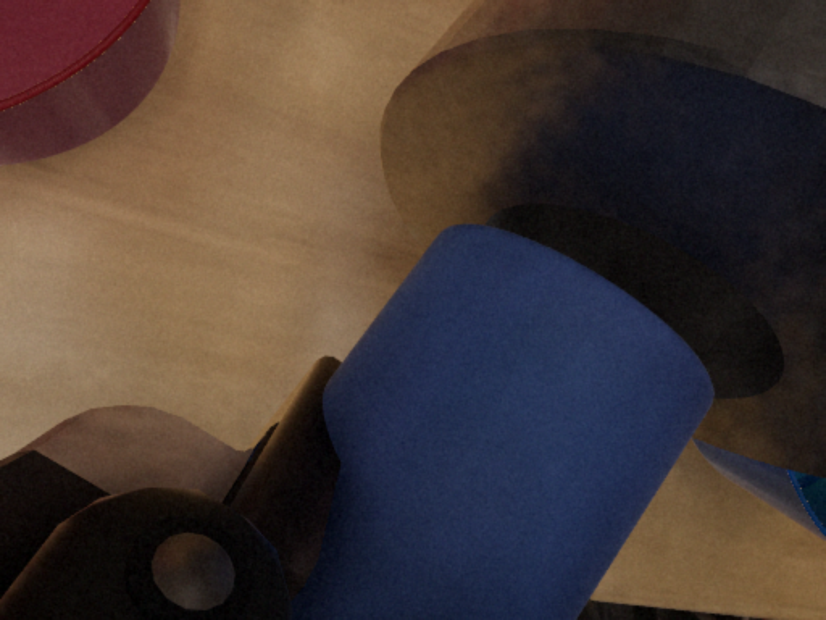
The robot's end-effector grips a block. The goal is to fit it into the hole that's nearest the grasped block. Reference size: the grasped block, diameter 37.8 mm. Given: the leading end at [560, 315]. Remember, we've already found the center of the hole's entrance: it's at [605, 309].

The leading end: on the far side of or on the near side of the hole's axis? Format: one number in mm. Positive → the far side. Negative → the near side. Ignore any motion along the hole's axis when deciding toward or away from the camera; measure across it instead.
-2
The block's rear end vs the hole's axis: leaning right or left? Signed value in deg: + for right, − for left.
-1
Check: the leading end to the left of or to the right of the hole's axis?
left
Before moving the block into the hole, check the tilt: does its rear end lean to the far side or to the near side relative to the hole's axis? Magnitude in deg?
far side, 5°
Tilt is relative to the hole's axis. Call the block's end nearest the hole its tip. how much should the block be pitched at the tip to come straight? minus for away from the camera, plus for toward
-5°
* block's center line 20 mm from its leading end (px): [471, 444]
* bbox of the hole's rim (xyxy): [481, 203, 782, 398]
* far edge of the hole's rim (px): [575, 347]
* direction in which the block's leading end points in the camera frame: [0.59, -0.80, 0.11]
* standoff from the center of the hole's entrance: 5 mm
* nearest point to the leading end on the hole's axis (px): [586, 338]
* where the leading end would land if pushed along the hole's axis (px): [579, 286]
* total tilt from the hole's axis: 5°
